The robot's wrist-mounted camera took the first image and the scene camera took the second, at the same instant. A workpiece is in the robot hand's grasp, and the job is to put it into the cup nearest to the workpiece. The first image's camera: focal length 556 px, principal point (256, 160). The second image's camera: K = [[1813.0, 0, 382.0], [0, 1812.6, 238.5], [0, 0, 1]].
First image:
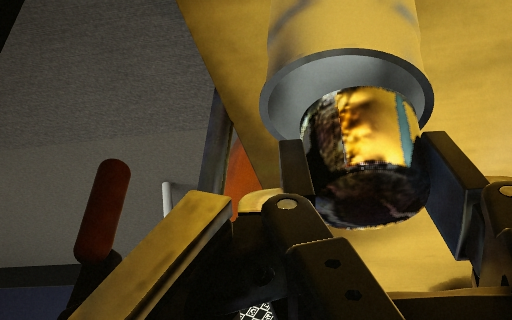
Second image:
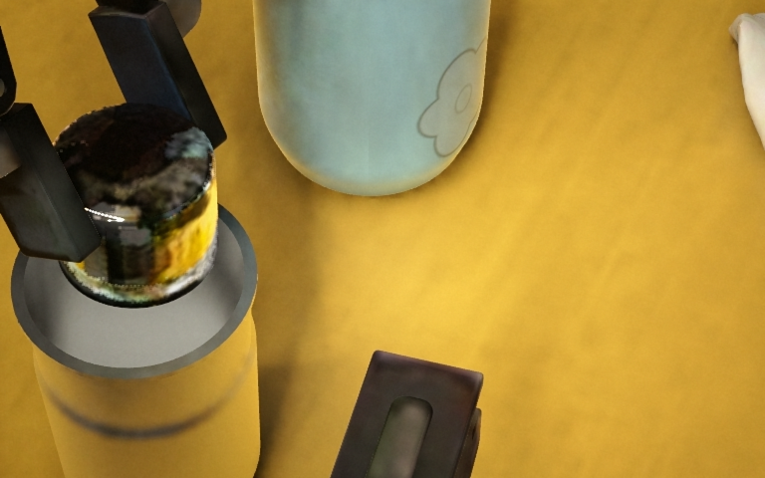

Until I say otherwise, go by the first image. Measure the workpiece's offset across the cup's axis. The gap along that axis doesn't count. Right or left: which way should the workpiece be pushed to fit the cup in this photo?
It should be pushed to the left.

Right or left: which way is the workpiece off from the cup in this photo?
It's off to the right.

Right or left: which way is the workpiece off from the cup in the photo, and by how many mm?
Right, 3.8 mm

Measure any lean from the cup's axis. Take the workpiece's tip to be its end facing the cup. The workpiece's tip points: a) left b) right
a

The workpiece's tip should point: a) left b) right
b

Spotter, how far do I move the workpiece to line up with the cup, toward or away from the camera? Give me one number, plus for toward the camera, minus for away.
-0.8 mm
